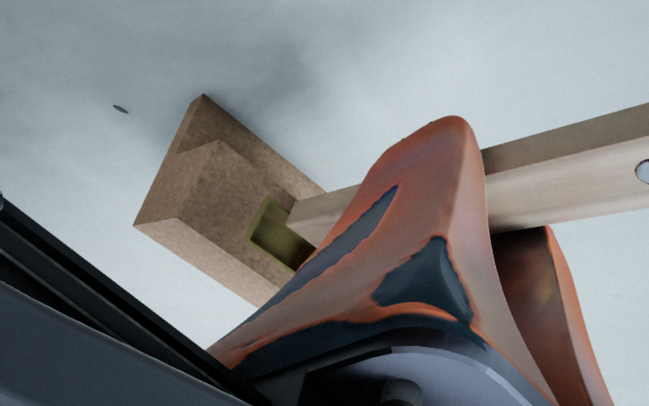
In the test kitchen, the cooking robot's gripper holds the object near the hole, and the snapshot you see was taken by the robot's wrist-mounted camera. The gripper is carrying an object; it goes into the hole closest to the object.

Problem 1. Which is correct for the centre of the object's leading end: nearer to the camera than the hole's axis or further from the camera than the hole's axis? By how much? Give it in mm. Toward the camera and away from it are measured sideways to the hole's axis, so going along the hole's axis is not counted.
Further, 4.7 mm
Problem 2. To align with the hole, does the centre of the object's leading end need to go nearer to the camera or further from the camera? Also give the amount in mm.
Nearer, 4.7 mm
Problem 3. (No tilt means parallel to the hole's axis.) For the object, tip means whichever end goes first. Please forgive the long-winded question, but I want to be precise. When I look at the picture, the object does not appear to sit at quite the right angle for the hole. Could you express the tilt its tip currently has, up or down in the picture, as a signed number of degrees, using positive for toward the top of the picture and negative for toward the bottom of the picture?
-4°
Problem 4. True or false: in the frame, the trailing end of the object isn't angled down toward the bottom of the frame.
True
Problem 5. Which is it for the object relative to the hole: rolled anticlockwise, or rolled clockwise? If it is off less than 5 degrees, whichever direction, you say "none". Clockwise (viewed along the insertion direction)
none
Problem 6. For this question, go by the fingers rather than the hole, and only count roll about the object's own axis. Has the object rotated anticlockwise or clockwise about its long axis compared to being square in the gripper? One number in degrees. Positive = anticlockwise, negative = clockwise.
+6
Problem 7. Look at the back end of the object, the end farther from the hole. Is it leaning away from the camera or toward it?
Away
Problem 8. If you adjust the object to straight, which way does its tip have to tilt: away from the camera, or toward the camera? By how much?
Away from the camera, 3 degrees
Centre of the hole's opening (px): [291, 242]
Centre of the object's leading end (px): [313, 231]
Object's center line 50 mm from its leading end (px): [462, 198]
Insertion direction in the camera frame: [-0.59, 0.10, 0.80]
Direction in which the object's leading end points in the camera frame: [-0.63, 0.17, 0.76]
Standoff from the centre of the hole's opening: 4.1 mm
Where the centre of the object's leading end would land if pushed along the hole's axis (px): [305, 232]
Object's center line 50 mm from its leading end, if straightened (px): [456, 215]
